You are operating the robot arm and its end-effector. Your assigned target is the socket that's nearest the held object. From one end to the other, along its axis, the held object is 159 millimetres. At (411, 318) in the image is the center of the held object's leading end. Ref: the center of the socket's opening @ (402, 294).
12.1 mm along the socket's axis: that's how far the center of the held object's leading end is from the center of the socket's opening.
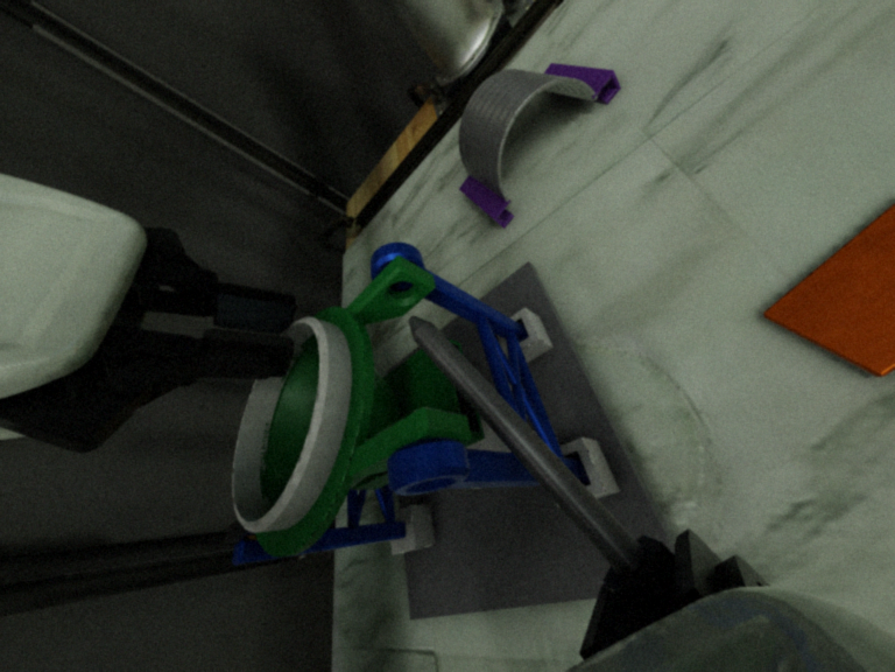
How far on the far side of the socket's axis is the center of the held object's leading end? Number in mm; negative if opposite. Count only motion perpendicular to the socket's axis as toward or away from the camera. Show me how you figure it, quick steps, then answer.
Leading end at (411, 318), socket at (402, 294)
Gap along the axis ≈ 12.1 mm
Pushed straight in, it lands at (408, 300)
Its miss has a component of 7.0 px farther from the camera
Scale that way ≈ 1.37 px/mm
Offset = 7.0 / 1.37 = 5.1 mm
Answer: 5.1
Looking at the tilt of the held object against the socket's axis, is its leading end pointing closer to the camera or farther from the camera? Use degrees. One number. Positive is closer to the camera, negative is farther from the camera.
5
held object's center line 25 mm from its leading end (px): (444, 354)
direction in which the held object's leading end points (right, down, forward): [-0.64, -0.68, 0.37]
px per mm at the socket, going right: 2.0
